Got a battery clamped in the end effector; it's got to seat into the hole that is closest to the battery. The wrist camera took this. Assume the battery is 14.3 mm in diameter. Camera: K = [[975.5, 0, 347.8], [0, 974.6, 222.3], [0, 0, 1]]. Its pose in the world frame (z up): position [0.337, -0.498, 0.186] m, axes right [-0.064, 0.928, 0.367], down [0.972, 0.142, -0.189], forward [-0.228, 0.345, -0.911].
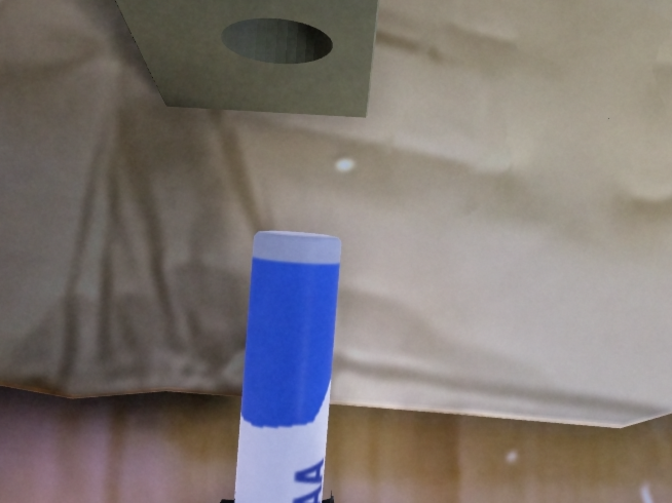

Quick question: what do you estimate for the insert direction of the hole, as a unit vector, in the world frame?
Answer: [-1.00, -0.01, 0.00]
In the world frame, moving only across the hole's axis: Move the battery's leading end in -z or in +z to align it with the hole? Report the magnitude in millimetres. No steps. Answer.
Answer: +z, 8.4 mm
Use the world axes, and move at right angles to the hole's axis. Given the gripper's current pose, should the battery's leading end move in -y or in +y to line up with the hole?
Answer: -y
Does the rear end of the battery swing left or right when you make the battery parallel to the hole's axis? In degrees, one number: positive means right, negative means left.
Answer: 0
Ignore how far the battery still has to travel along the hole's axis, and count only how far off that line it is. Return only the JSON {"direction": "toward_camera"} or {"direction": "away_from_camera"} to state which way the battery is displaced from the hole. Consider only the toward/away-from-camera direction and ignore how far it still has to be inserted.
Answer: {"direction": "away_from_camera"}
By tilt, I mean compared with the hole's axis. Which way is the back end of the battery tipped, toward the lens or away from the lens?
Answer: Away from the lens
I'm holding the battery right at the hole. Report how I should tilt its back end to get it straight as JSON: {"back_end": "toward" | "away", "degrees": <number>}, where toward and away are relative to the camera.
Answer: {"back_end": "toward", "degrees": 15}
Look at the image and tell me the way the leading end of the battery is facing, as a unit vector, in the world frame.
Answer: [-0.97, -0.08, 0.24]
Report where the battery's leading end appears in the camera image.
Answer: (298, 233)
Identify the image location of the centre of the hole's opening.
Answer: (277, 42)
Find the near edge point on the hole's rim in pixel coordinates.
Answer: (277, 18)
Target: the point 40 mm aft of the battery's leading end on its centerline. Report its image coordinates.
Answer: (280, 474)
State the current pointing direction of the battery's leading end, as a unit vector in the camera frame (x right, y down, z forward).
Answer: [0.08, -1.00, -0.03]
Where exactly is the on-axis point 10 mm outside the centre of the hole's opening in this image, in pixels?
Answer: (272, 101)
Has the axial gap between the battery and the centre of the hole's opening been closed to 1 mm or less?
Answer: No
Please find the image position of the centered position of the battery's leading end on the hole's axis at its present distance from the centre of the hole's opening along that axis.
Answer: (263, 216)
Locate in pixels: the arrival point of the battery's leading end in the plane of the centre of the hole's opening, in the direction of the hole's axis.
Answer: (309, 69)
